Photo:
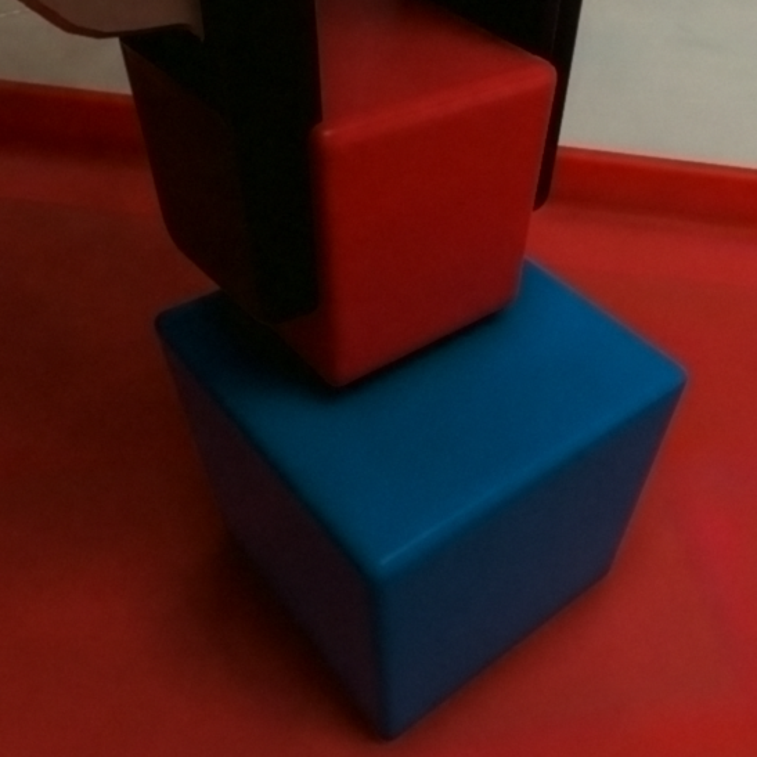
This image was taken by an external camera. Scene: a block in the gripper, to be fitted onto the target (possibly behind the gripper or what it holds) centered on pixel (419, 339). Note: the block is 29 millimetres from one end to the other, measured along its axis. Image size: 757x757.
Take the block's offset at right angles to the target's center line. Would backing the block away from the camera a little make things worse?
Yes

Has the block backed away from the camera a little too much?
Yes

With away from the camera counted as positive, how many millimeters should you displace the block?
-7.6 mm

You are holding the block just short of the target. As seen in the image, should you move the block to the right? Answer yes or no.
Yes

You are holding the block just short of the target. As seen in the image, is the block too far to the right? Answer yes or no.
No

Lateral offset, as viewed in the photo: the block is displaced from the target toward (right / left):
Left

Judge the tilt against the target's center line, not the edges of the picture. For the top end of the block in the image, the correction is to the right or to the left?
left
